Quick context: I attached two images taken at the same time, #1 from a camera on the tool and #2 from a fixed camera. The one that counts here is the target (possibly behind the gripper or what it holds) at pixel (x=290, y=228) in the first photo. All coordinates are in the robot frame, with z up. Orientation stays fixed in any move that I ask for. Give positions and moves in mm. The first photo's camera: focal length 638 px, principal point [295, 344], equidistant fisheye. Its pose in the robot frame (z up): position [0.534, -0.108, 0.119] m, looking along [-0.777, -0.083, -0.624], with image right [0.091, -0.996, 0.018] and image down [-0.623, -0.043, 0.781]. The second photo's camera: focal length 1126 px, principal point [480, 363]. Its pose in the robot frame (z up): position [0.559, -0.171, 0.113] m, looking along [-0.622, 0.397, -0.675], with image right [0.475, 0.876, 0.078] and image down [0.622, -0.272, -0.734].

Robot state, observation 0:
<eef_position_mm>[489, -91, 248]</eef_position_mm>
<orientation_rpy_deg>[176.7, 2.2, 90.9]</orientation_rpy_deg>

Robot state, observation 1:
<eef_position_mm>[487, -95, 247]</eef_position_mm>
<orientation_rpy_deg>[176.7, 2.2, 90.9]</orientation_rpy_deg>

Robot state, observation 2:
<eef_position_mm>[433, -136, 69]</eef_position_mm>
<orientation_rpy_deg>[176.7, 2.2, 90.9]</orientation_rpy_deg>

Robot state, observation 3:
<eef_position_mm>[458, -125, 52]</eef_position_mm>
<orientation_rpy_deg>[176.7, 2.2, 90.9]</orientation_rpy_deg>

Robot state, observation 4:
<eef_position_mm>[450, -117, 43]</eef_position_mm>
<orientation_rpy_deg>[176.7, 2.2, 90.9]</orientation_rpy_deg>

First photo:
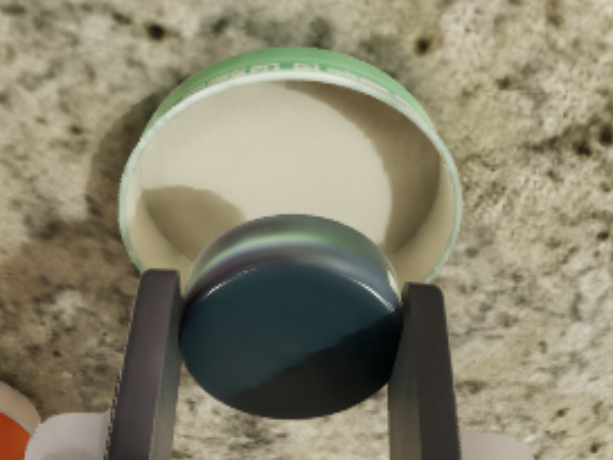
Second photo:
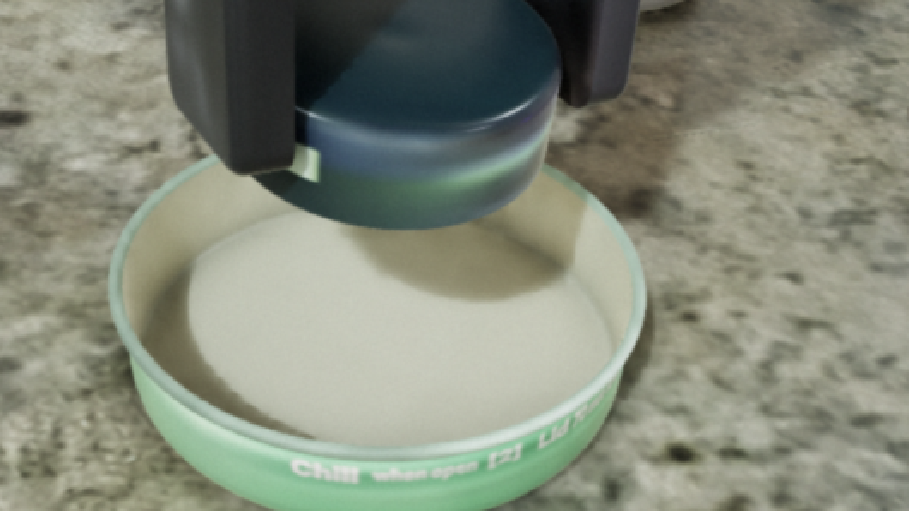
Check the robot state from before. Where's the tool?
[450, -117, 43]

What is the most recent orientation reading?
[176.7, 2.2, 90.9]

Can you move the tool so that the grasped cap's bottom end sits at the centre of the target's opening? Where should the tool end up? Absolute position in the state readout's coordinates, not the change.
[450, -117, 22]

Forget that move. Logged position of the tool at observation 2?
[433, -136, 69]
